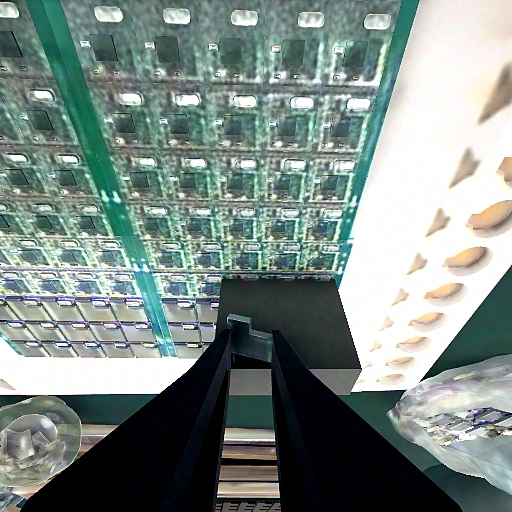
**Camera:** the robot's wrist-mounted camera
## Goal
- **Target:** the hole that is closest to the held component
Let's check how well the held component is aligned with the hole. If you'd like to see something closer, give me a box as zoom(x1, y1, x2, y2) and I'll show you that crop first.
zoom(170, 290, 300, 420)
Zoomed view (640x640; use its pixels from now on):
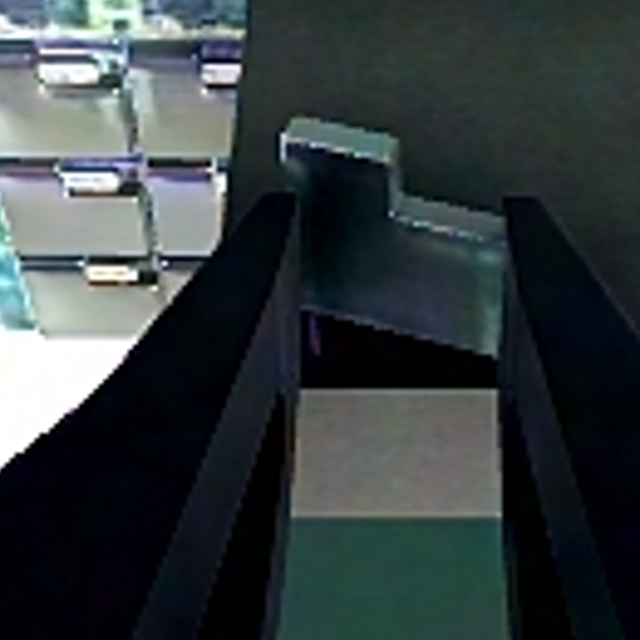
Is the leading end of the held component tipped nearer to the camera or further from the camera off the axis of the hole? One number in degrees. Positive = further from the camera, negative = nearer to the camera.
-8
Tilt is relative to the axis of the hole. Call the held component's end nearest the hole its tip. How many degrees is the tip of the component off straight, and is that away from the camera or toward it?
8°, toward the camera
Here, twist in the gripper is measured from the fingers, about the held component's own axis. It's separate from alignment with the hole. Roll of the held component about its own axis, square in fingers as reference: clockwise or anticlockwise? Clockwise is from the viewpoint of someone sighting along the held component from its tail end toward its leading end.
clockwise
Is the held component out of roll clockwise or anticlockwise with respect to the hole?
clockwise
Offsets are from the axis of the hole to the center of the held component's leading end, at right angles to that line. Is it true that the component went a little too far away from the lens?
No
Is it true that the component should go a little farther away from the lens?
Yes
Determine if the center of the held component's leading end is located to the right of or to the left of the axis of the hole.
left
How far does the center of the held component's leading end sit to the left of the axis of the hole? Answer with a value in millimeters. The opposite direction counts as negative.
3.7
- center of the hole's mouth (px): (443, 320)
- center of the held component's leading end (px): (400, 323)
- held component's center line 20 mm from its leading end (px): (400, 152)
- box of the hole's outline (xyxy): [309, 285, 578, 355]
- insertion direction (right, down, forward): [-0.01, 0.76, 0.65]
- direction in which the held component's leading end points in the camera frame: [-0.01, 0.84, 0.55]
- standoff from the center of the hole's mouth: 3.7 mm
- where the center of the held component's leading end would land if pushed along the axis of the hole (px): (400, 346)
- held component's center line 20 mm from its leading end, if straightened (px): (400, 180)
